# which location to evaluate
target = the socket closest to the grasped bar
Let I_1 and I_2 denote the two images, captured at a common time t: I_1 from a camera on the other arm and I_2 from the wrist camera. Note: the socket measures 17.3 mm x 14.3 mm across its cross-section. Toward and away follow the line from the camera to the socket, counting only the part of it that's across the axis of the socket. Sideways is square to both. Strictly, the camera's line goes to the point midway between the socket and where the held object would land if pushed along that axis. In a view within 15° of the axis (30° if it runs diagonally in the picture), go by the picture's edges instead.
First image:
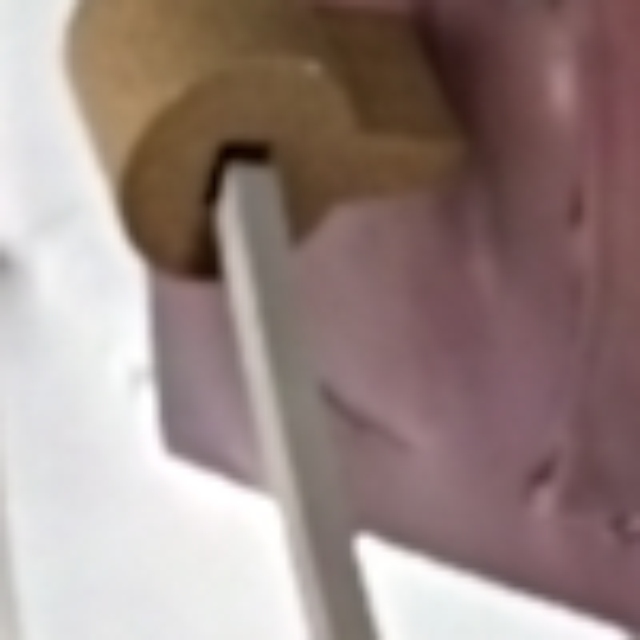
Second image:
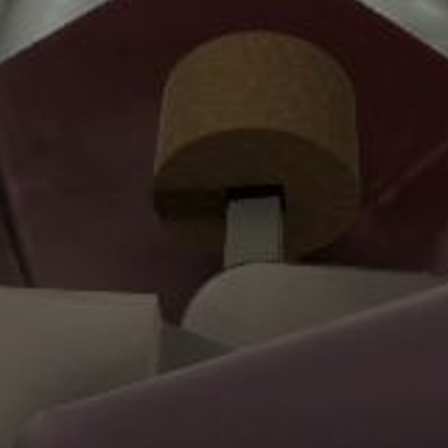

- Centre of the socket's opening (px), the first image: (238, 173)
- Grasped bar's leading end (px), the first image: (246, 191)
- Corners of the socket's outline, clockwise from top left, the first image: (220, 142), (274, 141), (256, 203), (203, 205)
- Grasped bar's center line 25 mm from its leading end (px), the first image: (262, 277)
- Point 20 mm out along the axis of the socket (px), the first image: (269, 244)
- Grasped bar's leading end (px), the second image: (256, 213)
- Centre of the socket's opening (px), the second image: (255, 200)
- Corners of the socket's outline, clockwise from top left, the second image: (224, 187), (282, 183), (286, 214), (230, 217)
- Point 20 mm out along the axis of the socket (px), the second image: (254, 253)
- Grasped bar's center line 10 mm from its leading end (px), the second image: (255, 234)
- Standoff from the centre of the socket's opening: 5.3 mm
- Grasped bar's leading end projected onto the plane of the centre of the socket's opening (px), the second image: (256, 200)
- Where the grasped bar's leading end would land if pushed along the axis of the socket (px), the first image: (238, 172)
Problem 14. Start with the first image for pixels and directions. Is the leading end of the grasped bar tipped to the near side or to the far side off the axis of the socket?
Far side
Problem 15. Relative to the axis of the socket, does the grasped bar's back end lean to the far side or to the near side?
Near side
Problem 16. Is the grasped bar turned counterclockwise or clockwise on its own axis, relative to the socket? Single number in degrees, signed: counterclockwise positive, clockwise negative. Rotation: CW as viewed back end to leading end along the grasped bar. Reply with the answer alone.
1.5
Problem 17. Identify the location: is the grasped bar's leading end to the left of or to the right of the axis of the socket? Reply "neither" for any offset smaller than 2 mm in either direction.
neither
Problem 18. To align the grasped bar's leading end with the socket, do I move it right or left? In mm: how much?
0.0 mm
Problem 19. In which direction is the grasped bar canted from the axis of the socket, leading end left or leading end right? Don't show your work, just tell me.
Right
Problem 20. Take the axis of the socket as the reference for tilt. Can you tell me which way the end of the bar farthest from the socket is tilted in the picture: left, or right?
Left
